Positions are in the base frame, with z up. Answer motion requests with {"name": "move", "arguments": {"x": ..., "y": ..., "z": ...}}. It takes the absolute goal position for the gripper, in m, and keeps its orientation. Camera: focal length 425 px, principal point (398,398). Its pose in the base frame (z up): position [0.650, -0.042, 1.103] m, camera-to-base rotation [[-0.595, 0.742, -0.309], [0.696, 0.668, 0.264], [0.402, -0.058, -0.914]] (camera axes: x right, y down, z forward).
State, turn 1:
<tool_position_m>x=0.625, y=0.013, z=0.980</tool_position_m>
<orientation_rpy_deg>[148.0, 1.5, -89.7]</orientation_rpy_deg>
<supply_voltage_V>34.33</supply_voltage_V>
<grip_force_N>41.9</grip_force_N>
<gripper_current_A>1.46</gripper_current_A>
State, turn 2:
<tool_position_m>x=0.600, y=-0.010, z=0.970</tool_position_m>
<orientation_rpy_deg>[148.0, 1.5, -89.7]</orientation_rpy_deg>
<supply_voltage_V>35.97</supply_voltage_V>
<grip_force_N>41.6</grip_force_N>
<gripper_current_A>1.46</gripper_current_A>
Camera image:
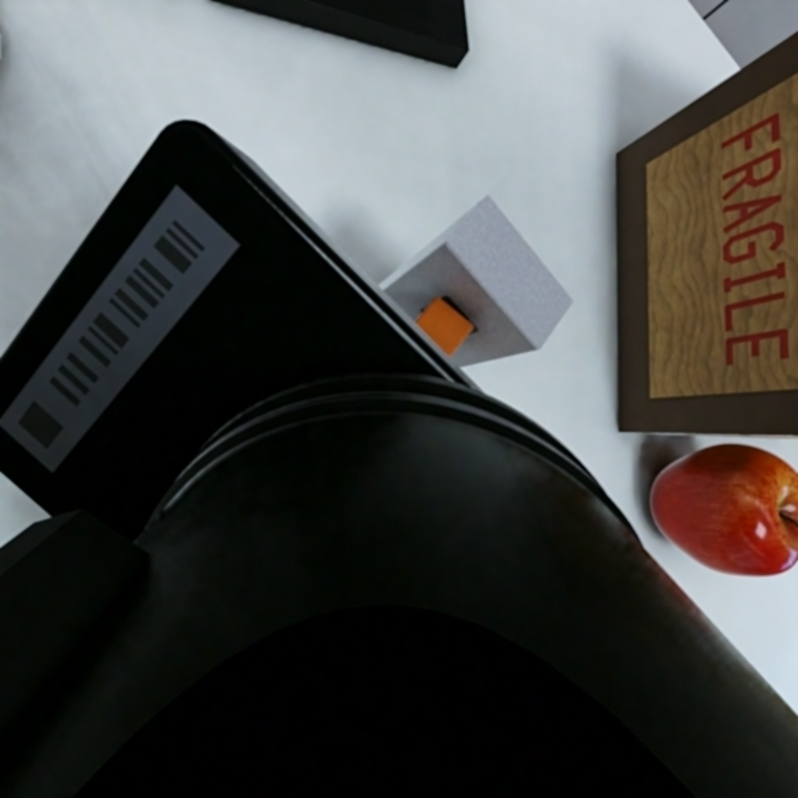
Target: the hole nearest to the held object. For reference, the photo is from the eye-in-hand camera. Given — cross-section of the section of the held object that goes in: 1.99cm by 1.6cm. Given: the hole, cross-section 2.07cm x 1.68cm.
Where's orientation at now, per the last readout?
[148.0, 1.5, -89.7]
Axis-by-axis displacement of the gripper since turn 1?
x=-0.025, y=-0.023, z=-0.010
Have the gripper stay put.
{"name": "move", "arguments": {"x": 0.600, "y": -0.010, "z": 0.970}}
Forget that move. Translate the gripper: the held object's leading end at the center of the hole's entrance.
{"name": "move", "arguments": {"x": 0.598, "y": -0.009, "z": 0.967}}
